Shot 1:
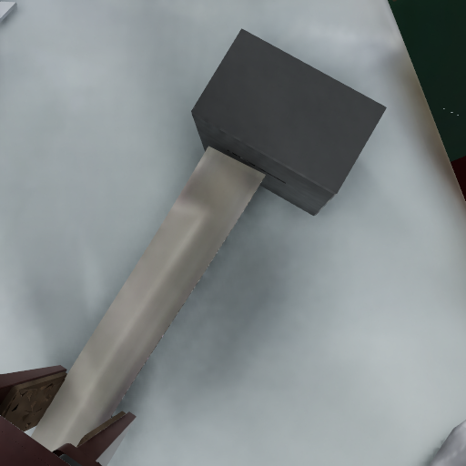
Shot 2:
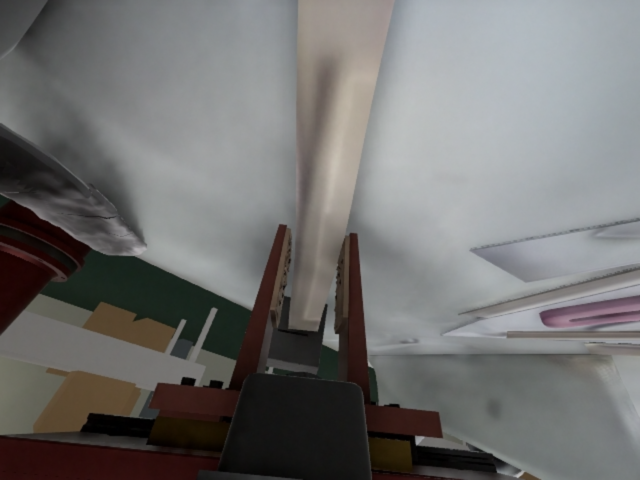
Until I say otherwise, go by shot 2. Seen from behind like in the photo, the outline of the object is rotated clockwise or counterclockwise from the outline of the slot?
counterclockwise
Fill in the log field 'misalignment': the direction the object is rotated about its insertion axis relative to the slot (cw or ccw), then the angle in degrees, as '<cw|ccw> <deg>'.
ccw 4
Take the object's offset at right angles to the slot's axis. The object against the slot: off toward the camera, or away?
away
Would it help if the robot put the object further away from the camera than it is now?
No
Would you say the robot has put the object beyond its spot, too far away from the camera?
Yes
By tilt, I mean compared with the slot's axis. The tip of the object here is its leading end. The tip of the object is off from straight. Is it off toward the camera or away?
toward
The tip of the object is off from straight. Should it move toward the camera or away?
away
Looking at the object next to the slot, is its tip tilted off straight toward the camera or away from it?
Its tip is tilted off toward the camera.
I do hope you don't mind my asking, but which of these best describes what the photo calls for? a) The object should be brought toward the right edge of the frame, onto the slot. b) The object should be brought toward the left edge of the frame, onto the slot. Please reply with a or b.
b
